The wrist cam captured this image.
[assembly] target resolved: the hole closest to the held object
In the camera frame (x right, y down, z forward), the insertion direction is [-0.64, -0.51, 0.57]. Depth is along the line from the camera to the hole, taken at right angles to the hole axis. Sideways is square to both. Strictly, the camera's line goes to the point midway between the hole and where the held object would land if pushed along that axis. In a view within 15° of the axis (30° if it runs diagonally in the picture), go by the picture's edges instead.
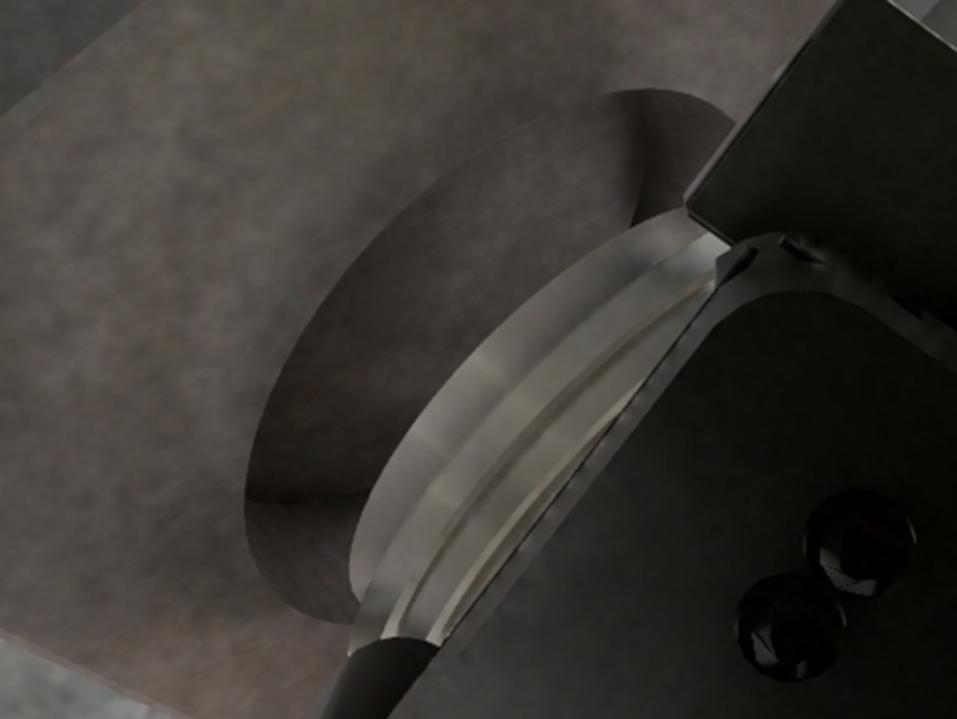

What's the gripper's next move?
Swing the held object's rear end 8.8° nearer to the camera, pivoting on its leading end. Shift the held object 0.1 cm toward the top of the picture and 0.4 cm nearer to the camera. Then guide it straight in.
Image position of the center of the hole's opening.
[534, 371]
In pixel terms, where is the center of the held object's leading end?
[572, 415]
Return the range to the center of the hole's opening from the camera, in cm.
18.4 cm
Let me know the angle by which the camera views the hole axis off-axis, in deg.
58.2°
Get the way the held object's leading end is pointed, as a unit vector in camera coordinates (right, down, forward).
[-0.67, -0.60, 0.45]
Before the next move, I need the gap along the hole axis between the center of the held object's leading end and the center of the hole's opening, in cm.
0.7 cm
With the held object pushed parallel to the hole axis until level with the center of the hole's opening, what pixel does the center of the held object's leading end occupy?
[541, 386]
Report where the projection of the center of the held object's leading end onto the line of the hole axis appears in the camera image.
[565, 401]
